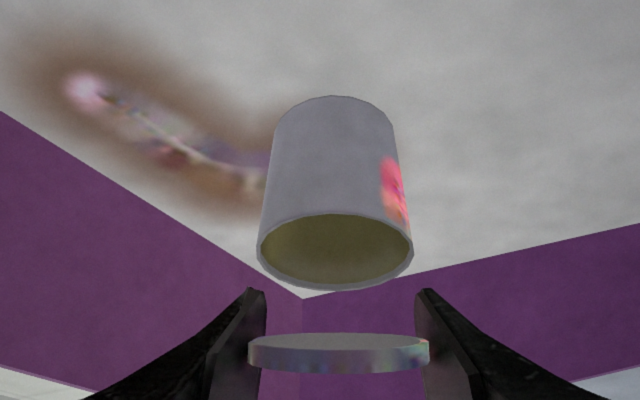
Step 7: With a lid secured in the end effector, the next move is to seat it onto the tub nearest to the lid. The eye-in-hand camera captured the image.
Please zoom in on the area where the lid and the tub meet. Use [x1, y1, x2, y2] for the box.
[230, 100, 530, 400]
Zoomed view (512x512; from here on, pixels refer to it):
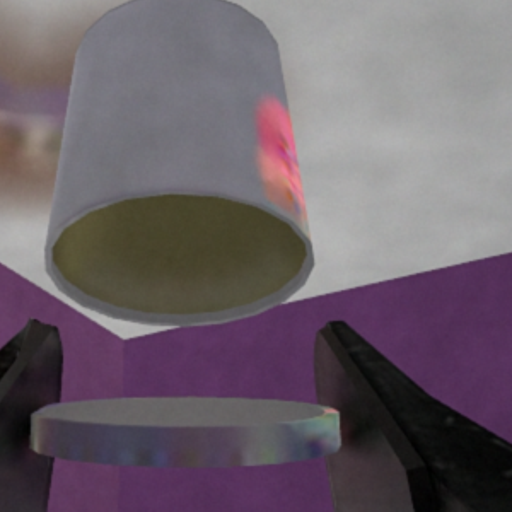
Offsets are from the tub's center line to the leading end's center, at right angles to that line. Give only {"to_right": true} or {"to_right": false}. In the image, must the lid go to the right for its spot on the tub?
{"to_right": false}
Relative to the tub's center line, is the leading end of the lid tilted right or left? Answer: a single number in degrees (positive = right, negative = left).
0
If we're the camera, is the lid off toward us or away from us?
away from us
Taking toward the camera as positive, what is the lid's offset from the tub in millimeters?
-9 mm
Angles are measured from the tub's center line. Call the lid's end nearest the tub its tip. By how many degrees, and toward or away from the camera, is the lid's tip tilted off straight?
26 degrees, toward the camera.
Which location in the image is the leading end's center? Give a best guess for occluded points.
x=183, y=409
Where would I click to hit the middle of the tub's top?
x=178, y=267
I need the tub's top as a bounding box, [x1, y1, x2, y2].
[92, 221, 264, 306]
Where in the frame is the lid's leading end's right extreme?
x=337, y=409
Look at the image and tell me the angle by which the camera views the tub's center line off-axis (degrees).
60
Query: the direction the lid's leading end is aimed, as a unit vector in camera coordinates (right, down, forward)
[0.00, -0.98, 0.19]
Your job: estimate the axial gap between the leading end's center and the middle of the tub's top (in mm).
21
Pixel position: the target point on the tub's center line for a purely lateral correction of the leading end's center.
x=179, y=389
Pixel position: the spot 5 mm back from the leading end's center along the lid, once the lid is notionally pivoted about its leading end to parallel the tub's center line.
x=183, y=441
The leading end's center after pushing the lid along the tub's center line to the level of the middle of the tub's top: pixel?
x=182, y=292
